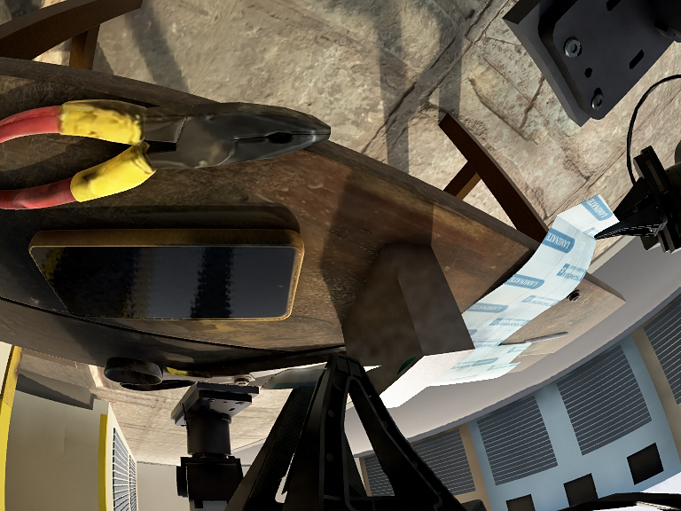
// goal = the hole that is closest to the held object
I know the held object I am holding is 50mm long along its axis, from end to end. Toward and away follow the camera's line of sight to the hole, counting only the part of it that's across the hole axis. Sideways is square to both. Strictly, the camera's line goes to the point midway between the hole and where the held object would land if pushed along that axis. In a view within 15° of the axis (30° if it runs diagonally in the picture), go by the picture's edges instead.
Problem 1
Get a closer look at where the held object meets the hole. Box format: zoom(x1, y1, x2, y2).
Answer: zoom(210, 230, 480, 500)
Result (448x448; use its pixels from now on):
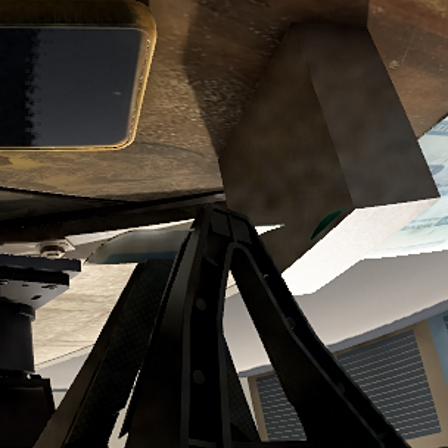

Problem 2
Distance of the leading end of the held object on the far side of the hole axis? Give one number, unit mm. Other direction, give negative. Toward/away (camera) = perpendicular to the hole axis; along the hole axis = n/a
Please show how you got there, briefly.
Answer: Leading end at [255, 238], hole at [324, 222]
Gap along the axis ≈ 28.2 mm
Pushed straight in, it lands at [340, 228]
Its miss has a component of 15.3 px closer to the camera
Scale that way ≈ 1.6 px/mm
Offset = 15.3 / 1.6 = 9.6 mm
=> -9.6

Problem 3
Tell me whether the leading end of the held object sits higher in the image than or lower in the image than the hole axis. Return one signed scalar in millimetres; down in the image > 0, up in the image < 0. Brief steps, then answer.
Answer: Leading end at [255, 238], hole at [324, 222]
Gap along the axis ≈ 28.2 mm
Pushed straight in, it lands at [340, 228]
Its miss has a component of 8.0 px down in the image
Scale that way ≈ 3.12 px/mm
Offset = 8.0 / 3.12 = 2.6 mm
=> 2.6

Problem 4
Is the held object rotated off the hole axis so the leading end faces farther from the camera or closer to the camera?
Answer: farther

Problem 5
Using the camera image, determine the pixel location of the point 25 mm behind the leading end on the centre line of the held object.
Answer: [189, 243]

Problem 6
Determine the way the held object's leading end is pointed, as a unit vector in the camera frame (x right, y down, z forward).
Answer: [0.71, 0.21, 0.67]

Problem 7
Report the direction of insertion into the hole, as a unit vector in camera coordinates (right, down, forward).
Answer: [0.95, 0.04, 0.31]
